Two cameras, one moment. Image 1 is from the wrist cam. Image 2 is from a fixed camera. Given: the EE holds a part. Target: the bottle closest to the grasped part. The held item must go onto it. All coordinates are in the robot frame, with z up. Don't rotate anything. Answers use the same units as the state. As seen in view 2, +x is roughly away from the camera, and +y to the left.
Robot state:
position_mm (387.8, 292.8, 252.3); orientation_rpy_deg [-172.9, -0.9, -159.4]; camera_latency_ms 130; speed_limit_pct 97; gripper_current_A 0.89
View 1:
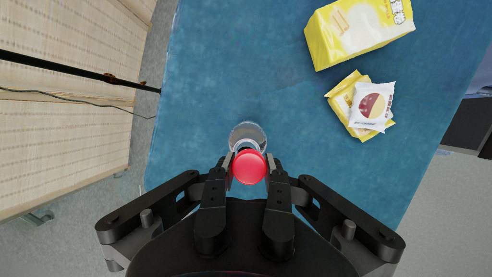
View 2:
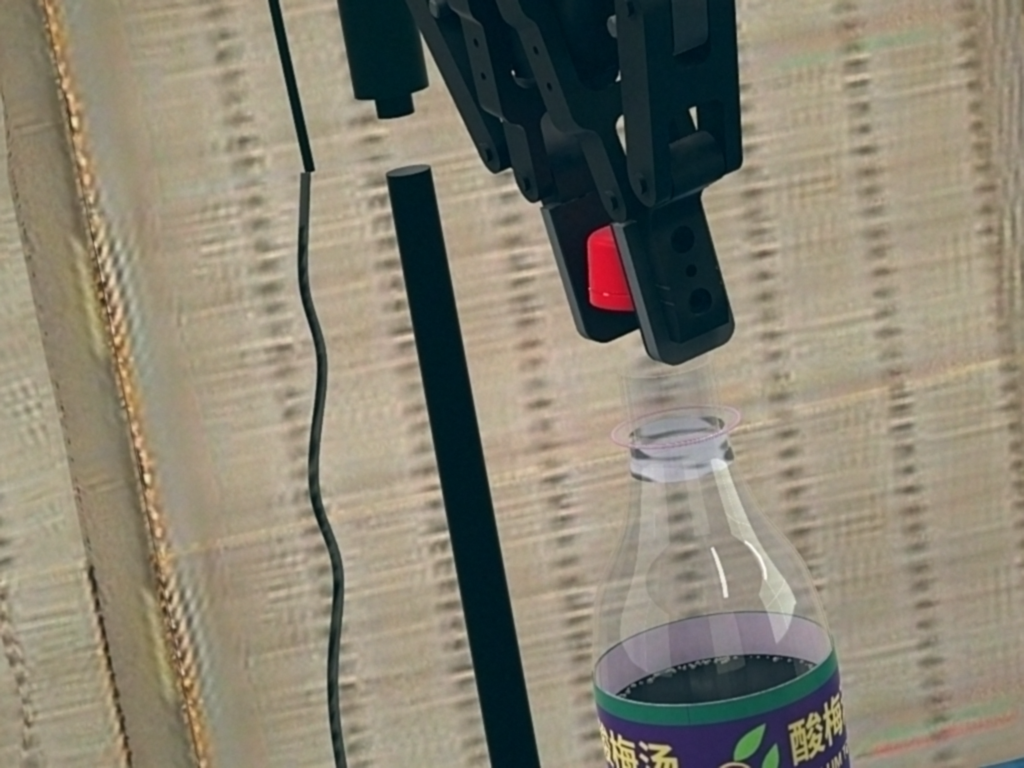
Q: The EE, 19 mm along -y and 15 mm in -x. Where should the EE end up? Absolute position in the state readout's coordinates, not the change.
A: (372.8, 273.8, 252.3)

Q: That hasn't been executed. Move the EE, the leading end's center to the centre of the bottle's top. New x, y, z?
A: (392.2, 291.5, 234.1)
